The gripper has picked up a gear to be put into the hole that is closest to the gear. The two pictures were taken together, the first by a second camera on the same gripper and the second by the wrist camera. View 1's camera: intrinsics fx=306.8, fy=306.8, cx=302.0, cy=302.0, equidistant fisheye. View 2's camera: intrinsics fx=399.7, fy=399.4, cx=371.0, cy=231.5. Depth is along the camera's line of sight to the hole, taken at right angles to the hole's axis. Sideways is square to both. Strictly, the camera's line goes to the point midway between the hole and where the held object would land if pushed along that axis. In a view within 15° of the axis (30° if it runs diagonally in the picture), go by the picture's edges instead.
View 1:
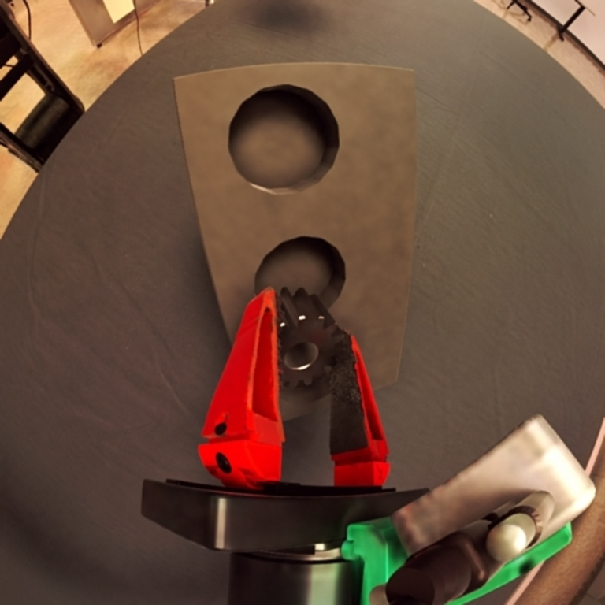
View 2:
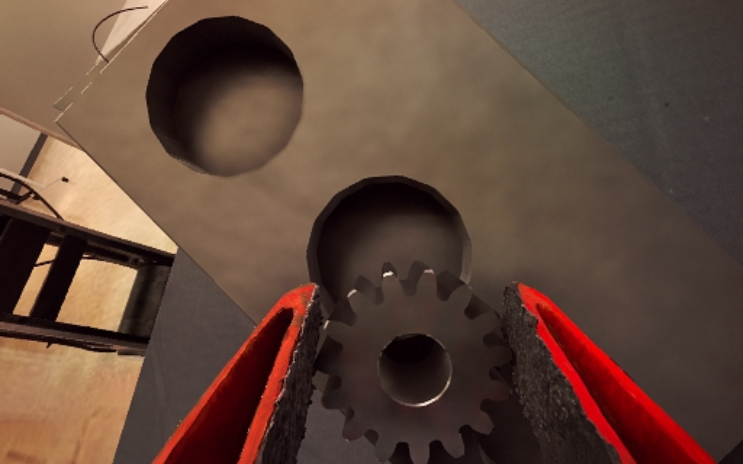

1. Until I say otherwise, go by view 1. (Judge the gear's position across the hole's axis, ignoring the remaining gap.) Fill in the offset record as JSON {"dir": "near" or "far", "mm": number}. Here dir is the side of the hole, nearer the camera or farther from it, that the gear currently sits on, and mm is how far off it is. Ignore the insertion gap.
{"dir": "far", "mm": 13.7}
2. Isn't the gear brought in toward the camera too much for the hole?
No
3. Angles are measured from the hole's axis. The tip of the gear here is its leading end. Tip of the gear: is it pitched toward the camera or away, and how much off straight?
Toward, 2°
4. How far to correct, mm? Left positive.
-17.1 mm
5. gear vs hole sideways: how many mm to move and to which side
17.1 mm, right
